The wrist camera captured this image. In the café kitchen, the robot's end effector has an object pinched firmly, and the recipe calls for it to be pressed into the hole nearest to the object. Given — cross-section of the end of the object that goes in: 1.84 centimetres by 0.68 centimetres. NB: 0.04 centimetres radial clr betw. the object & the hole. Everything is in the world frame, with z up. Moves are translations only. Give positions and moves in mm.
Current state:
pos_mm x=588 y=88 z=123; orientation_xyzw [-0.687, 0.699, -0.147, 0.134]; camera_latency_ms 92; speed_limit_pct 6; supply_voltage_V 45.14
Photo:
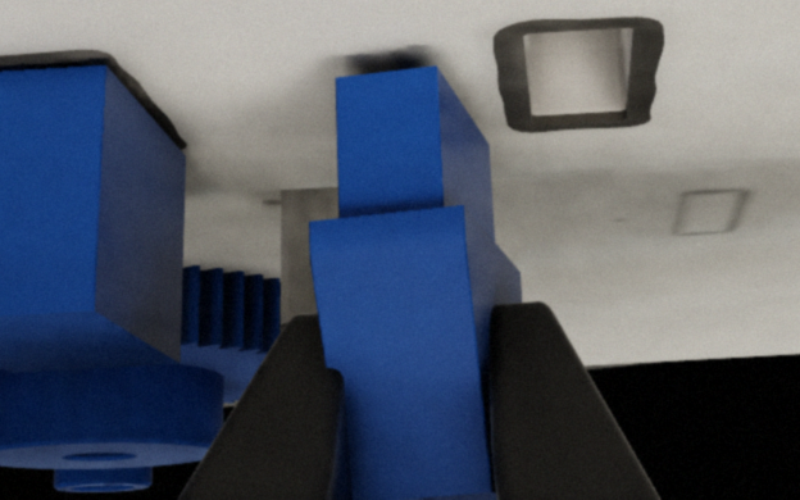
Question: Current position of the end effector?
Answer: x=588 y=88 z=123

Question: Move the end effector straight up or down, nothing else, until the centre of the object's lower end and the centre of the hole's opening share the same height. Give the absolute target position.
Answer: x=588 y=88 z=121
